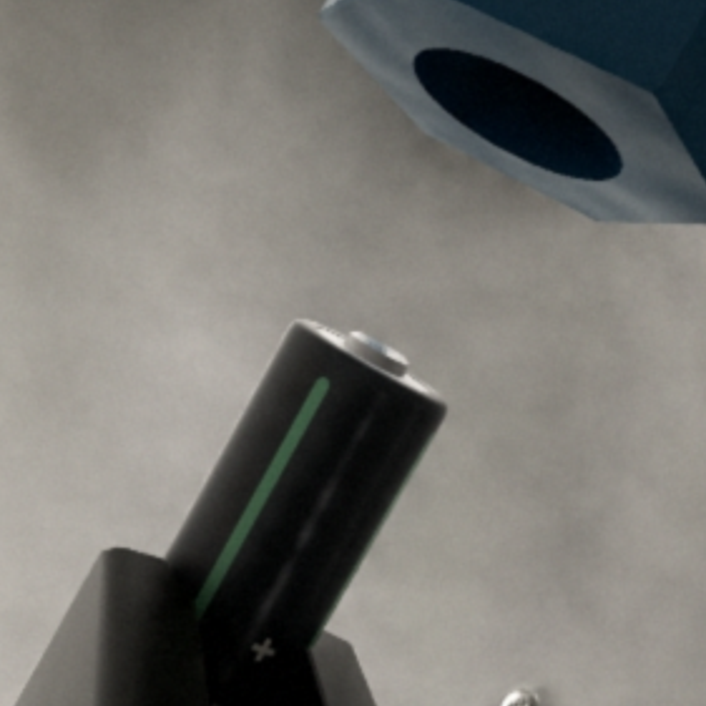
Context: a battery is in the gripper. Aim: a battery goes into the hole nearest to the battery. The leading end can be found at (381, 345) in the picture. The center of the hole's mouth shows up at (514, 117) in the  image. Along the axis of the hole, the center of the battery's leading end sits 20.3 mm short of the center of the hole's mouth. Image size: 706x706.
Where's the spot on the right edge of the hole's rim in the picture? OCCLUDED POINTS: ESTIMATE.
(618, 175)
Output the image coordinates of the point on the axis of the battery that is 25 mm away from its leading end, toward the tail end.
(229, 610)
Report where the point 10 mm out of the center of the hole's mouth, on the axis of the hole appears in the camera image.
(448, 228)
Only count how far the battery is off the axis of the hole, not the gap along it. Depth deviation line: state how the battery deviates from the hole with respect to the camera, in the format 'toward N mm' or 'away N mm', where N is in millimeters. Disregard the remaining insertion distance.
away 2 mm
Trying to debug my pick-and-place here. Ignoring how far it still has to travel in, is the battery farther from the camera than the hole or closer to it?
Farther
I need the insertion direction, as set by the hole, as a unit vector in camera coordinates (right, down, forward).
[0.51, -0.86, 0.01]
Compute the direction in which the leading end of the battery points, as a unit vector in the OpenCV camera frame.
[0.48, -0.87, -0.14]
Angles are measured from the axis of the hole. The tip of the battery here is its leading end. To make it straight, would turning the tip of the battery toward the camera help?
No
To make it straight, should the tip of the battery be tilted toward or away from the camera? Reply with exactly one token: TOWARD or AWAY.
AWAY
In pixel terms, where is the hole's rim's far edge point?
(497, 146)
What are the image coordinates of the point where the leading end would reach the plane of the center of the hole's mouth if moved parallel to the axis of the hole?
(513, 124)
